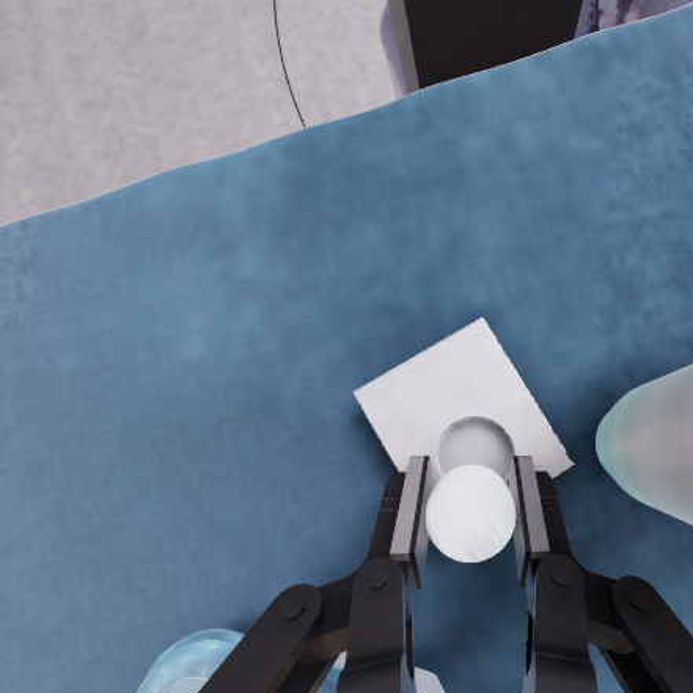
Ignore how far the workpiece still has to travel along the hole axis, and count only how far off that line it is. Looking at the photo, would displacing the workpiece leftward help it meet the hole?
No

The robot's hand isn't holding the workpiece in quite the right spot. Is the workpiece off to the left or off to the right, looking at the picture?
It's off to the left.

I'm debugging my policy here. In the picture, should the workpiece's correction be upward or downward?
Upward

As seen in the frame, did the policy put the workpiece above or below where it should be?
Below

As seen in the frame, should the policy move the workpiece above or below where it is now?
Above
